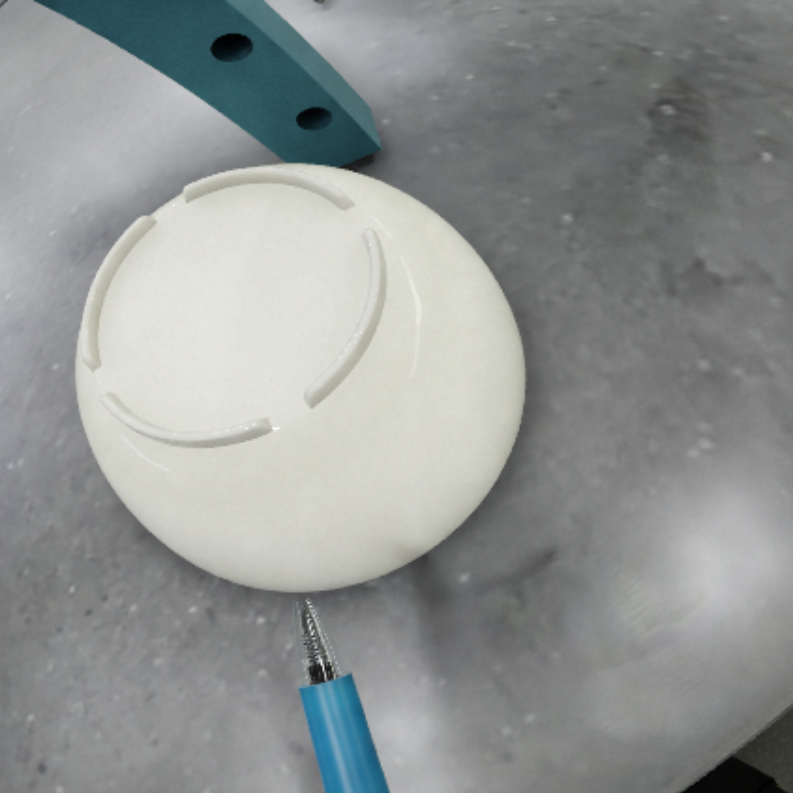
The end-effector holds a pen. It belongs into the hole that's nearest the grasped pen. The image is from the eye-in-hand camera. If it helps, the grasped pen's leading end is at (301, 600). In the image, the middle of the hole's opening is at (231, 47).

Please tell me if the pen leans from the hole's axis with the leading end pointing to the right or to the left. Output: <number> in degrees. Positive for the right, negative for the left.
-8.7
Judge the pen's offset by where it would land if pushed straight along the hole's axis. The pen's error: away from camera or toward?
Toward the camera.
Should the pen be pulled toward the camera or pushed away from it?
pushed
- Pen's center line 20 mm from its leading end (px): (333, 708)
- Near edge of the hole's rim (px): (229, 33)
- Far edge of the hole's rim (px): (233, 61)
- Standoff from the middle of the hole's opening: 150 mm
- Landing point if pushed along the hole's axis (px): (228, 40)
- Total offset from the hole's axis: 3 mm
